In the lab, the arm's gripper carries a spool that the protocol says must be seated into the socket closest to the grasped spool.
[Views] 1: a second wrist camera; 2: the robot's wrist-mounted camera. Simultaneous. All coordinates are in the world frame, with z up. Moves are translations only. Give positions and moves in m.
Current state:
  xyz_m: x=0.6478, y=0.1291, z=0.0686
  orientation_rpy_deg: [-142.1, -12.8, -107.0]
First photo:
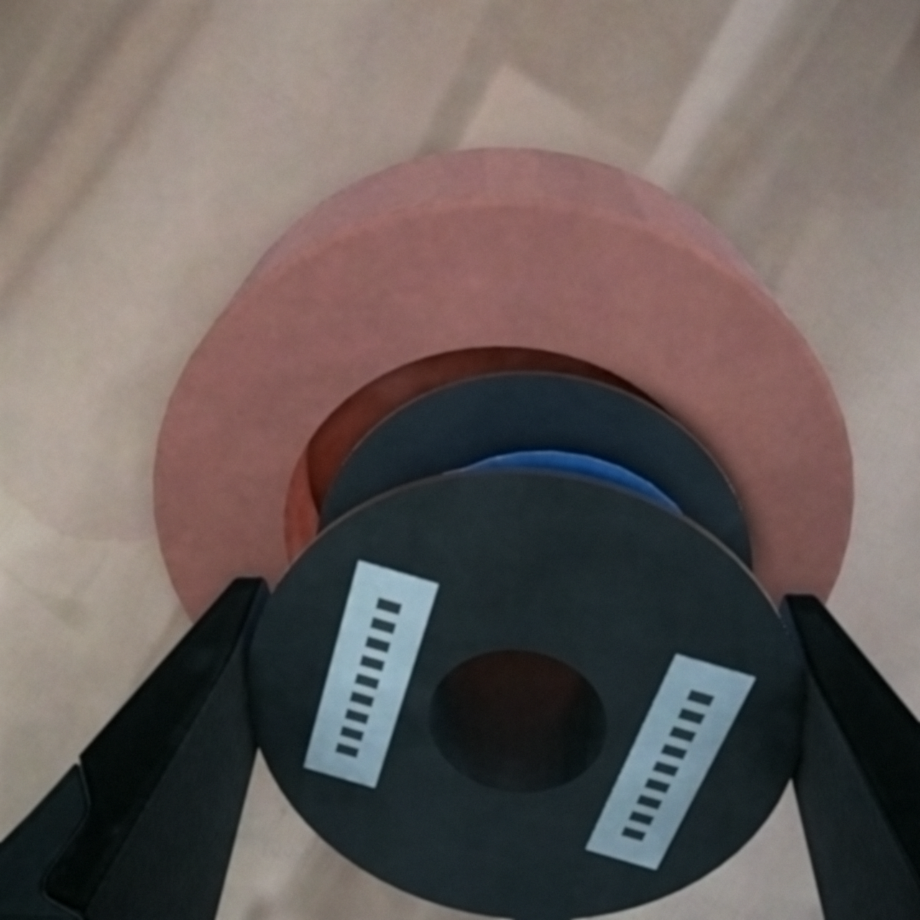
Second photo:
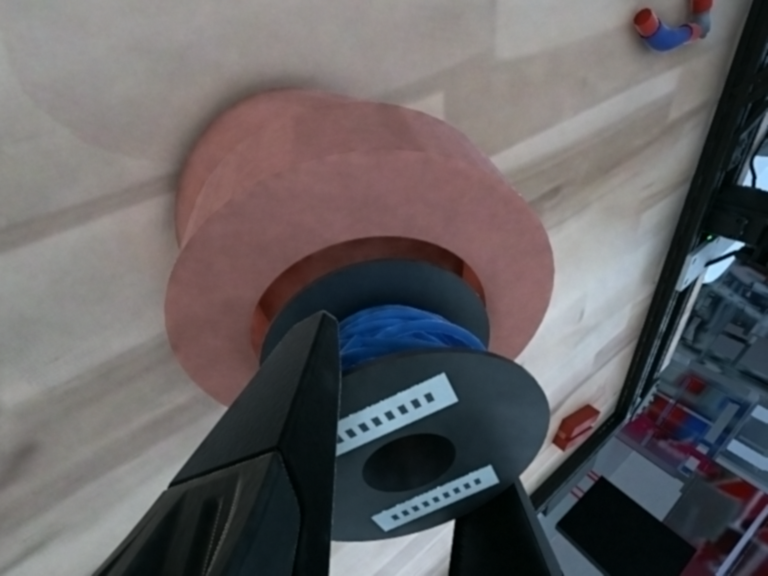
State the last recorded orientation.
[-142.1, -12.8, -107.0]
